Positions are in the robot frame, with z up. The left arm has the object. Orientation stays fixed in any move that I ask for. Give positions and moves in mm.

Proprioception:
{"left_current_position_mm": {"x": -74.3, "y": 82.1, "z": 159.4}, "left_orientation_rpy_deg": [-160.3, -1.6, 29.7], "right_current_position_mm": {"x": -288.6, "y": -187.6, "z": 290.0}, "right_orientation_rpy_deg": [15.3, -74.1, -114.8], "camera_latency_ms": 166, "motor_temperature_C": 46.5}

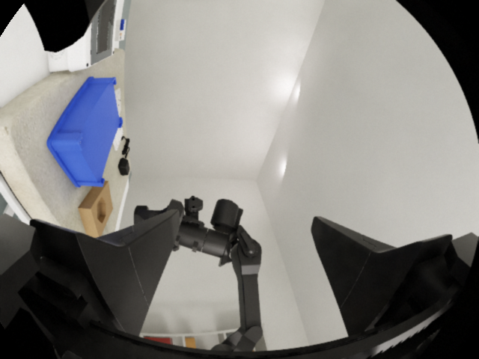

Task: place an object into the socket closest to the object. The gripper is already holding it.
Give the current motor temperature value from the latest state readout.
46.5 C
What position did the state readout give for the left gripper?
{"x": -74.3, "y": 82.1, "z": 159.4}
